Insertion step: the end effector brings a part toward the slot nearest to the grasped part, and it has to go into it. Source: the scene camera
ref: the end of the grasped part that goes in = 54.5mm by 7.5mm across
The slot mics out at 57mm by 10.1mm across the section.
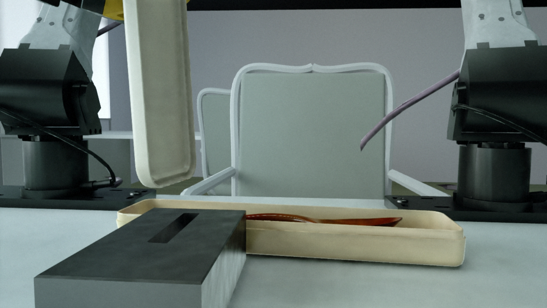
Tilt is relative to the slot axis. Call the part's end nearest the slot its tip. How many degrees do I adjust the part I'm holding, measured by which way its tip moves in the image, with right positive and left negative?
-3°
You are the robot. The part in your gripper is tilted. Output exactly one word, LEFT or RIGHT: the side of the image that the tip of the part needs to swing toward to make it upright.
LEFT
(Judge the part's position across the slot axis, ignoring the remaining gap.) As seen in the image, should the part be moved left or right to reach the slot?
Right
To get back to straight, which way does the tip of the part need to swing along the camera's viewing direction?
Away from the camera
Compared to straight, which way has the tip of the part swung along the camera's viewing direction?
Toward the camera
